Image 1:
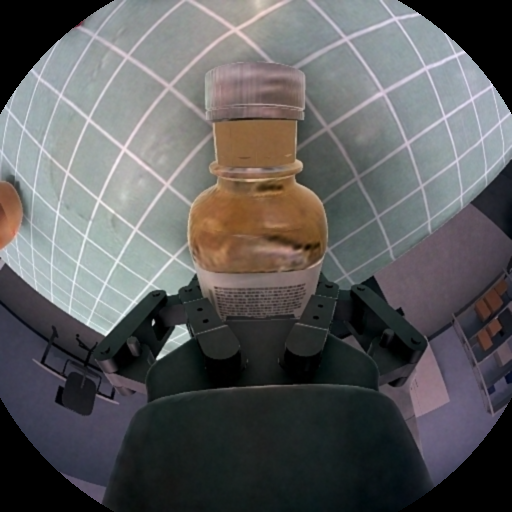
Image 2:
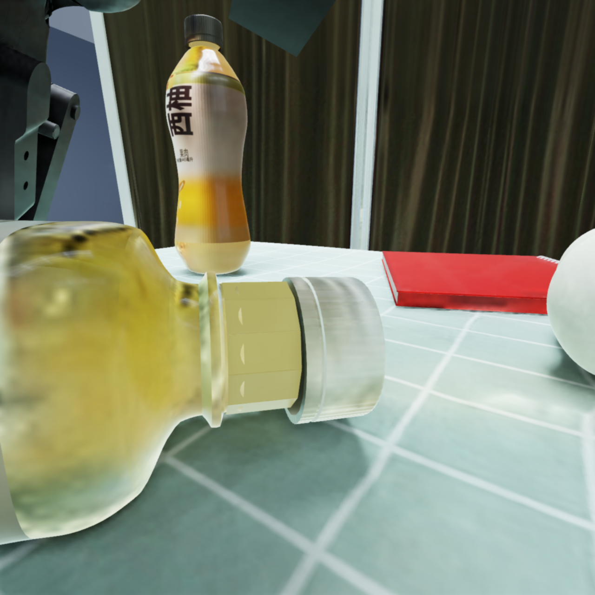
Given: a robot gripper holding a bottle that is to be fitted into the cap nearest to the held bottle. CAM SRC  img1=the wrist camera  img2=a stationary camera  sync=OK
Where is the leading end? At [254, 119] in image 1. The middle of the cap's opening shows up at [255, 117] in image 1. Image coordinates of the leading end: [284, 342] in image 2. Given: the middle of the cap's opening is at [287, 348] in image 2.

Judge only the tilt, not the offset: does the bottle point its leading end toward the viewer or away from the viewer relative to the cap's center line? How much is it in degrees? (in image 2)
1° away
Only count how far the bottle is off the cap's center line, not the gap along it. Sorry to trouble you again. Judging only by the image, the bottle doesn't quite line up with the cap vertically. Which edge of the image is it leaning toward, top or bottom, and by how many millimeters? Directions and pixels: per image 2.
Top, 1.8 mm
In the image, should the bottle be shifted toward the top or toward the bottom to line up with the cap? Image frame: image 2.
Toward the bottom
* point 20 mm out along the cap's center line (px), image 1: [255, 160]
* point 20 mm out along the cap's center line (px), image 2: [217, 353]
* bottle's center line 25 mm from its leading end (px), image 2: [194, 348]
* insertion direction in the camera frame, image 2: [0.97, -0.03, 0.24]
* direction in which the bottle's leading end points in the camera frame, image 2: [0.96, -0.03, 0.26]
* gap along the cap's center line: 0.9 mm
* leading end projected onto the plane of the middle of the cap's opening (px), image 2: [287, 342]
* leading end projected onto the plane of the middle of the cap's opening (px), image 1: [254, 117]
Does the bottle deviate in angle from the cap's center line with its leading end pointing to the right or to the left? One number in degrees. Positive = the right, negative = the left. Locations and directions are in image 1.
-1
